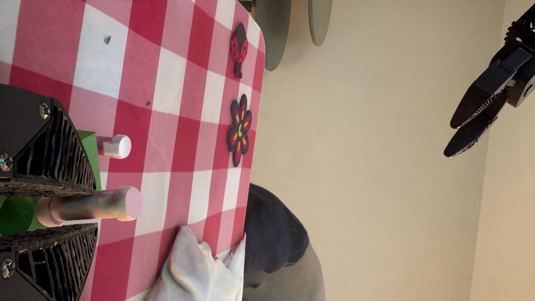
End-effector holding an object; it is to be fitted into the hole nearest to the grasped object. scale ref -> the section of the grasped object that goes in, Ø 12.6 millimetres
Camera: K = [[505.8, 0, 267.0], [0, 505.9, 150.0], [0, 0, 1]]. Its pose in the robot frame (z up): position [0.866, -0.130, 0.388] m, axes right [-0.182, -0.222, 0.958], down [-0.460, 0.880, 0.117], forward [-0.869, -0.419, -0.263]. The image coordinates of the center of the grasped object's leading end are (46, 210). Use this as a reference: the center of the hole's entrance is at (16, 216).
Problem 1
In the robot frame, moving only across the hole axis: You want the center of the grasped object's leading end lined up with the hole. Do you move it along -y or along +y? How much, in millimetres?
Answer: +y, 6.4 mm

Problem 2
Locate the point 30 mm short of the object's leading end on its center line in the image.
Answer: (112, 205)

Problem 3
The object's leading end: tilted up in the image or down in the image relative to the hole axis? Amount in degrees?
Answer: Down, 12 deg

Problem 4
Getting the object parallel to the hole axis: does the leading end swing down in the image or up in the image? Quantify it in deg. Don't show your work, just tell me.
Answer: Up, 12 deg

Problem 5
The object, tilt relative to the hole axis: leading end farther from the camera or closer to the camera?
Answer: Farther

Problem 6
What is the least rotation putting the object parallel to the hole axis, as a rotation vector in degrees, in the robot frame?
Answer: [-10, -8, 0]

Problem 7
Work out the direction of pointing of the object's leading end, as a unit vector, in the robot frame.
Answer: [-0.14, 0.17, -0.97]

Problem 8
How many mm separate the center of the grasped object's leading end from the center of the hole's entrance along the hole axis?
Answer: 3.8 mm

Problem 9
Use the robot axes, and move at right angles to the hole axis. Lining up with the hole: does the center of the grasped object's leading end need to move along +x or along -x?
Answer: +x

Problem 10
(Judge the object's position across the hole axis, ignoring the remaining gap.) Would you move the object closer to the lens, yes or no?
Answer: Yes

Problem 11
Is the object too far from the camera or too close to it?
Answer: Too far from the camera, by 10.6 mm.
